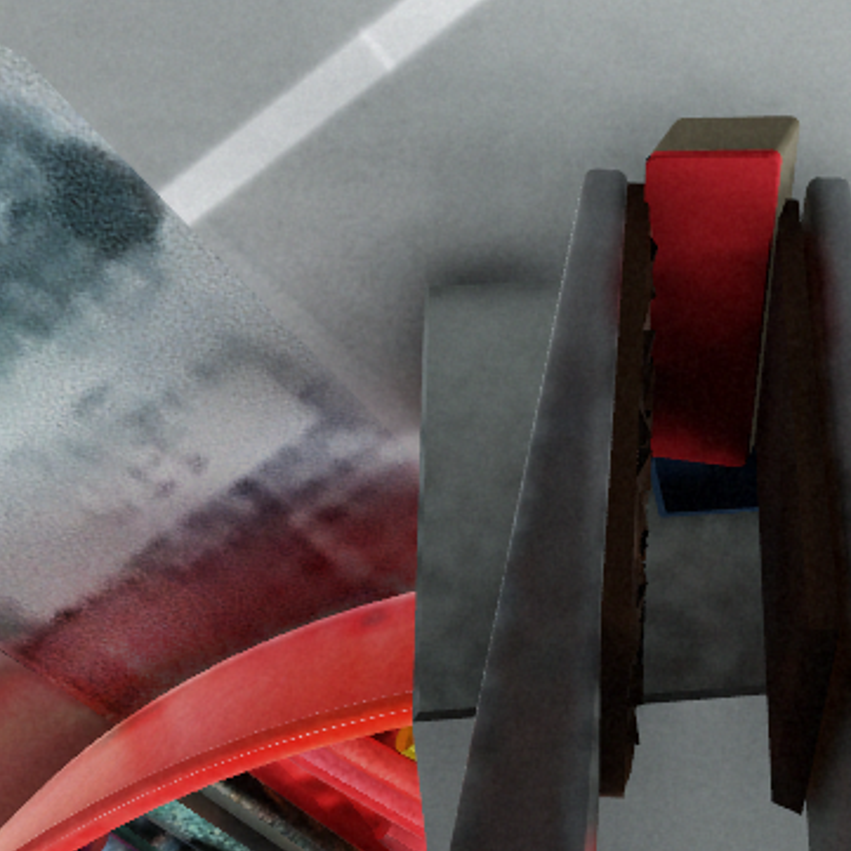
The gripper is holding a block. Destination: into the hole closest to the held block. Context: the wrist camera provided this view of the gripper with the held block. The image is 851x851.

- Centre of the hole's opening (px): (719, 475)
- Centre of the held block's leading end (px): (702, 439)
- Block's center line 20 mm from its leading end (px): (712, 268)
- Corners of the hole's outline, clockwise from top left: (651, 447), (769, 441), (792, 505), (665, 513)
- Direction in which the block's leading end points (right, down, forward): [-0.01, 0.83, 0.56]
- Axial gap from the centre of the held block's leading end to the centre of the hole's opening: 8.7 mm
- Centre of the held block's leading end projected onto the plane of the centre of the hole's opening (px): (698, 504)
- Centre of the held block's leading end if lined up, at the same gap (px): (724, 411)
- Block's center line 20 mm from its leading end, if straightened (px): (713, 269)

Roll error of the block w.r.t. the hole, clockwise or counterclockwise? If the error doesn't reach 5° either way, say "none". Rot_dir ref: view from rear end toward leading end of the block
Clockwise

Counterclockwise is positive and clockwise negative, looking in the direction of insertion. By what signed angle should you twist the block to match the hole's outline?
+24.3°

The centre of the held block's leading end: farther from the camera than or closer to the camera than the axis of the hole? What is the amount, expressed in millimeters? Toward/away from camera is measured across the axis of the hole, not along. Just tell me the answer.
5.2 mm closer

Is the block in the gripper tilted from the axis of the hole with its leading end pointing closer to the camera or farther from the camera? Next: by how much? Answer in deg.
0.5° closer

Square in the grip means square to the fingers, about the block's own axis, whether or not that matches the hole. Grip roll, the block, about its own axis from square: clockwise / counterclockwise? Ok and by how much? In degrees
15.7° clockwise

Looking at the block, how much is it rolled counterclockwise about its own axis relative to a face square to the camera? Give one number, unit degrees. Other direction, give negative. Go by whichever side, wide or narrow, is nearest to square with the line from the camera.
-12.7
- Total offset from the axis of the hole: 5.6 mm
